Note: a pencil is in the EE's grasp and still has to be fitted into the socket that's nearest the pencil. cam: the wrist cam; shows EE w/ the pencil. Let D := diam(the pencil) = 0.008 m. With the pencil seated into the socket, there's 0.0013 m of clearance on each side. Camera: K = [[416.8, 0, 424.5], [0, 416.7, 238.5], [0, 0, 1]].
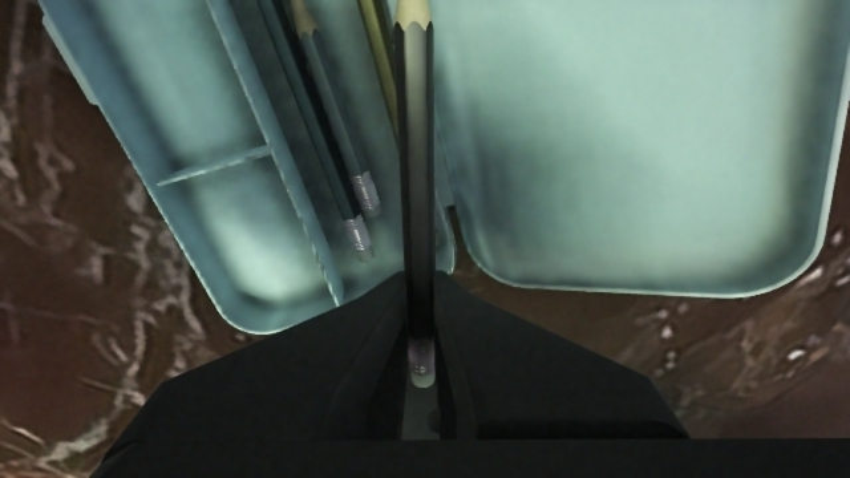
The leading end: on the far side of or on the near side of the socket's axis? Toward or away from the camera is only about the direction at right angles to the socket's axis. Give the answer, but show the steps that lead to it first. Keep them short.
Leading end at (423, 380), socket at (442, 419)
Gap along the axis ≈ 19.9 mm
Pushed straight in, it lands at (437, 426)
Its miss has a component of 5.4 px to the near side
Scale that way ≈ 2.58 px/mm
Offset = 5.4 / 2.58 = 2.1 mm
=> near side
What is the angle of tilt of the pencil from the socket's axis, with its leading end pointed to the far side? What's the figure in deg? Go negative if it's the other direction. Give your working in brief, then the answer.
If it were straight, the pencil would be seen about 47° from end-on
It's seen about 45° from end-on
Its back end leans 47 - 45 = 2° to the near side, so its leading end points to the far side
=> +2
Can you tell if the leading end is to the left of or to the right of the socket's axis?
left
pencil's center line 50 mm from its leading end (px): (418, 226)
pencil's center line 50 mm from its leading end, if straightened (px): (377, 229)
